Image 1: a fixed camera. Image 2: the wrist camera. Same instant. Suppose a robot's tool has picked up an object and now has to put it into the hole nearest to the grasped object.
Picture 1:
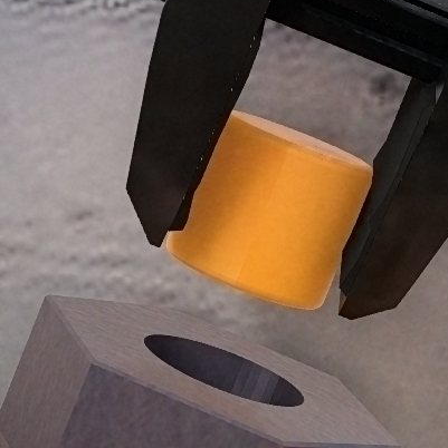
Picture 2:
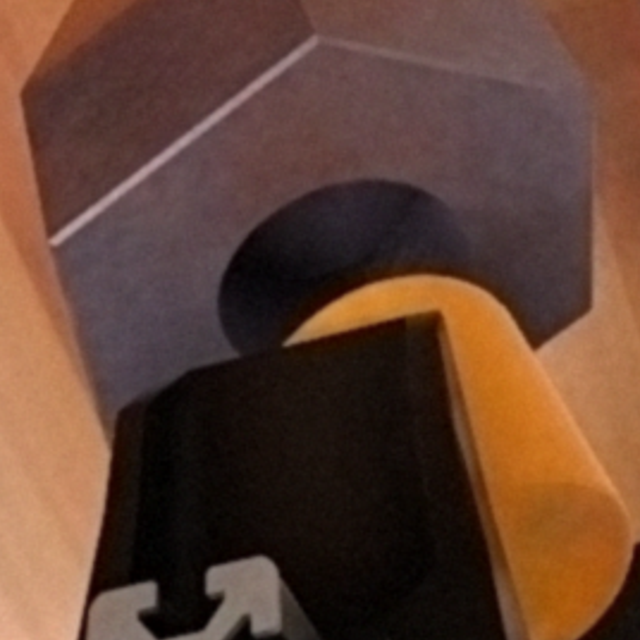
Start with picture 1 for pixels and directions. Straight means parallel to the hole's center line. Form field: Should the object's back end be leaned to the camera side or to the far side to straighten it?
The back end should be leaned 2.8° to the camera side.
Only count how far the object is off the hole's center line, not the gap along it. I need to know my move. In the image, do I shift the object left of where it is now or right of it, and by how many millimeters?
Right of it, 2.8 mm
